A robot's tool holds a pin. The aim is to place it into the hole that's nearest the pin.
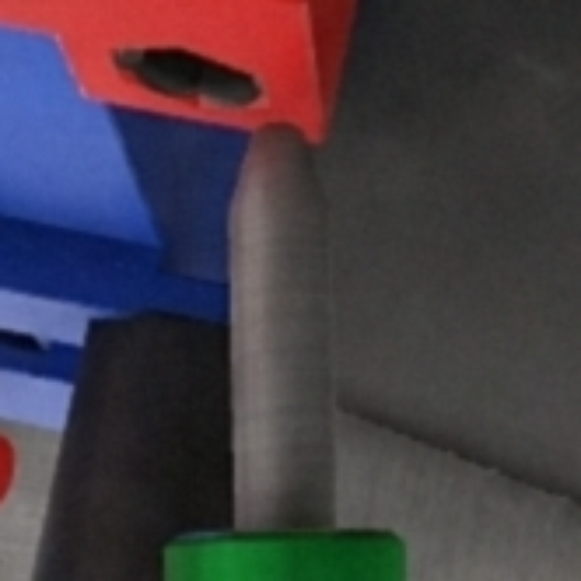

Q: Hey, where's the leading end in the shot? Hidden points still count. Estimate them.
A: [278, 126]
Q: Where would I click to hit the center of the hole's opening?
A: [189, 78]
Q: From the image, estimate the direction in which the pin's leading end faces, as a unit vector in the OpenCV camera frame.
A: [-0.02, -1.00, -0.03]
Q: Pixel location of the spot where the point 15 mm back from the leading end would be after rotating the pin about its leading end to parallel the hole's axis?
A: [223, 374]
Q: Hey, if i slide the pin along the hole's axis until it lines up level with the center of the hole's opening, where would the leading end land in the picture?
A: [288, 83]
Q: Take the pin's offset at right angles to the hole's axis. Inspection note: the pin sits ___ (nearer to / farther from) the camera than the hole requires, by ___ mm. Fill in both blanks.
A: Nearer to, 3.6 mm
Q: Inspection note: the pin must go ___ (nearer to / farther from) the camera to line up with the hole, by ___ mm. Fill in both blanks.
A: Farther from, 3.6 mm
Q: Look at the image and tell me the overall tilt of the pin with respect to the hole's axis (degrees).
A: 14
